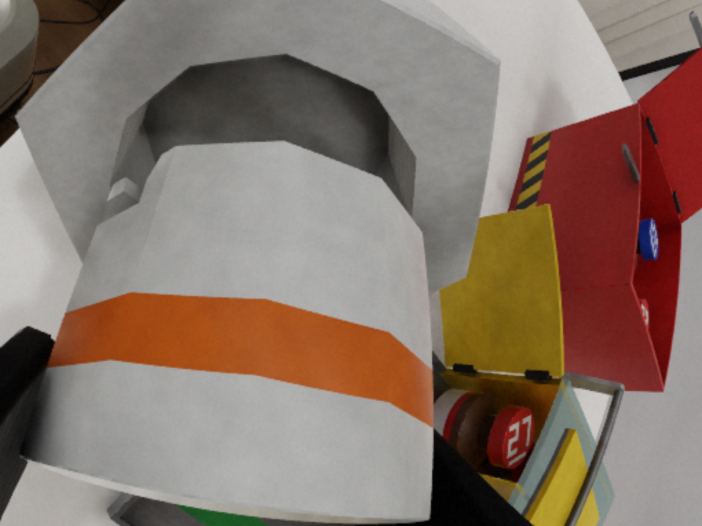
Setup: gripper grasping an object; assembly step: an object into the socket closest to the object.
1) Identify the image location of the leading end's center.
[259, 256]
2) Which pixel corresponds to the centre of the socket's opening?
[262, 204]
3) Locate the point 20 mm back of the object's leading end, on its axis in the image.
[246, 350]
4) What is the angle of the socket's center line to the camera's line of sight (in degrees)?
38
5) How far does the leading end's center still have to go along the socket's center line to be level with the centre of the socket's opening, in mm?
10.0 mm
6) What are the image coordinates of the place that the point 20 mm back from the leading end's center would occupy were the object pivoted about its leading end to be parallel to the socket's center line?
[252, 338]
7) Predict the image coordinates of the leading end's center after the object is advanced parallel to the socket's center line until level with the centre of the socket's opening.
[262, 224]
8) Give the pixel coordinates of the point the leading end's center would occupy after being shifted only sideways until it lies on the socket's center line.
[260, 236]
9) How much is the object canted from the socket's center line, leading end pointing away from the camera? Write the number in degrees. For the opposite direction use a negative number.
-13
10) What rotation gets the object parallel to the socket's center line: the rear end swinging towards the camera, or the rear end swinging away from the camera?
towards
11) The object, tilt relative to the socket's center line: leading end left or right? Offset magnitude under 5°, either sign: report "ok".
ok
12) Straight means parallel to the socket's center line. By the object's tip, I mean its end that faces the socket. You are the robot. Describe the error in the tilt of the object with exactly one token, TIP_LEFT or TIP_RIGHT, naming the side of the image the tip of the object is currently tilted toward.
TIP_RIGHT
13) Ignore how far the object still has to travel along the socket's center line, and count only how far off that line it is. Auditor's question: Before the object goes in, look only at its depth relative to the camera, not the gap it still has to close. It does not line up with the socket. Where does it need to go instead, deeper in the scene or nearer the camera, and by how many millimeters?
Nearer the camera, 5.3 mm
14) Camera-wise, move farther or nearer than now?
Nearer
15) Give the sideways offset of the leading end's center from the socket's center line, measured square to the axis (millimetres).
5.3
